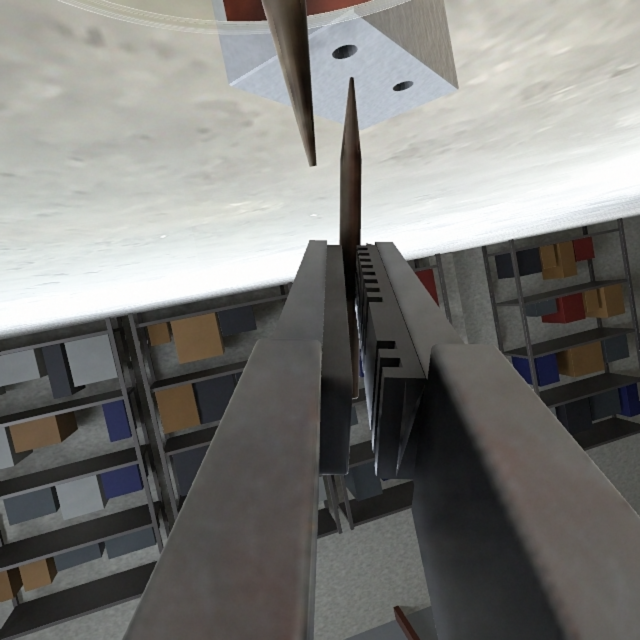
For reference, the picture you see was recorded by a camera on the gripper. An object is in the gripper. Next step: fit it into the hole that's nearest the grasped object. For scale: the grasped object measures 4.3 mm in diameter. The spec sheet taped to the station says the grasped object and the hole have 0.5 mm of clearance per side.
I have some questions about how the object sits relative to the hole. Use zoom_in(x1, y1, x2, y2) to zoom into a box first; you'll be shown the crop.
zoom_in(150, 0, 450, 300)
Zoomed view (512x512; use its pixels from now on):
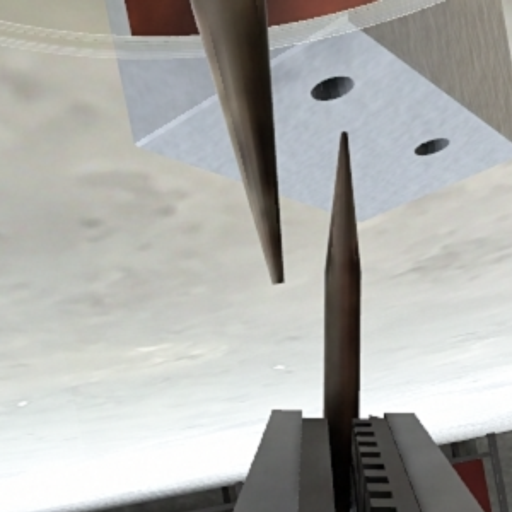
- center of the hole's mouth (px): (332, 88)
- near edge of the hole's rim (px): (330, 77)
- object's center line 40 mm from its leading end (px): (340, 474)
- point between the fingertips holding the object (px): (341, 463)
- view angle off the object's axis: 66°
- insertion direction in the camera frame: [-0.20, -0.98, -0.07]

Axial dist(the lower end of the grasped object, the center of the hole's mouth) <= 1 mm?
no
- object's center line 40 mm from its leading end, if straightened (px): (406, 467)

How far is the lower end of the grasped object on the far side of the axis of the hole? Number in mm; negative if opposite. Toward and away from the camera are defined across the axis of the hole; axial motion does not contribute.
-3

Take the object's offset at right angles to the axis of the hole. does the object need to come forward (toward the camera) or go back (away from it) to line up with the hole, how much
back, 3 mm

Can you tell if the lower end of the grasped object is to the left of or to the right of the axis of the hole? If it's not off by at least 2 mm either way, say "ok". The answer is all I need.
ok
